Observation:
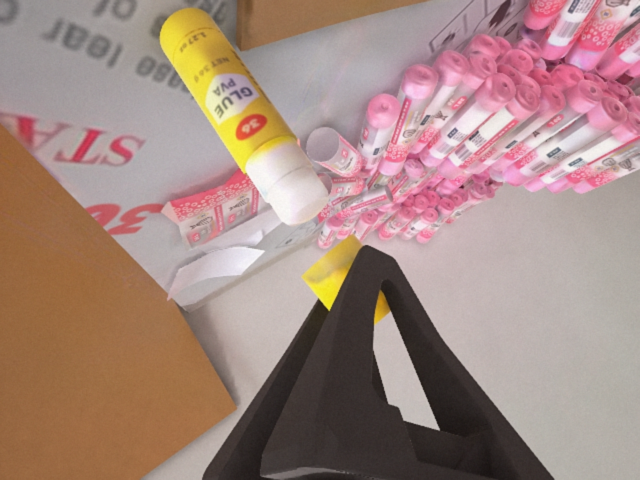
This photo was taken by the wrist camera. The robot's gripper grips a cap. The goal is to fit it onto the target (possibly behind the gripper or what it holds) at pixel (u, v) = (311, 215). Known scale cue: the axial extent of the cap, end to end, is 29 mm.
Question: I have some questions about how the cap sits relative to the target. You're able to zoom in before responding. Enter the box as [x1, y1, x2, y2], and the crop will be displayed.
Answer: [210, 180, 390, 360]
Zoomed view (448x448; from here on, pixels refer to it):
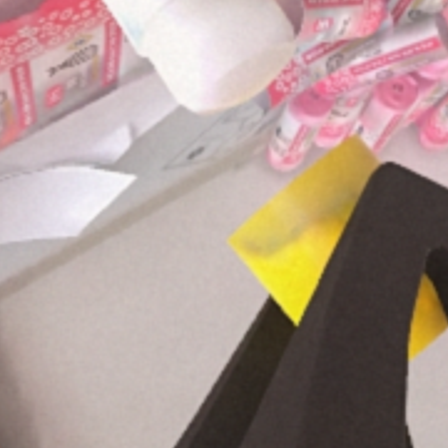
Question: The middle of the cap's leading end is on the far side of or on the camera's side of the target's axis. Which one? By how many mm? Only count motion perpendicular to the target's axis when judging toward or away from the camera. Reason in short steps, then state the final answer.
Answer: Leading end at [292, 187], target at [252, 87]
Gap along the axis ≈ 15.1 mm
Pushed straight on, it lands at [238, 108]
Its miss has a component of 9.4 px away from the camera
Scale that way ≈ 1.68 px/mm
Offset = 9.4 / 1.68 = 5.6 mm
Final answer: far side, 5.6 mm
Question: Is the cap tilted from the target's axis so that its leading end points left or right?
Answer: left
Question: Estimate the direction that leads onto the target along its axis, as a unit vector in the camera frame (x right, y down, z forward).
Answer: [-0.55, -0.81, 0.19]
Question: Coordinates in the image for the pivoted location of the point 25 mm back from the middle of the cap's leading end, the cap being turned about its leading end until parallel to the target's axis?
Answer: [386, 325]
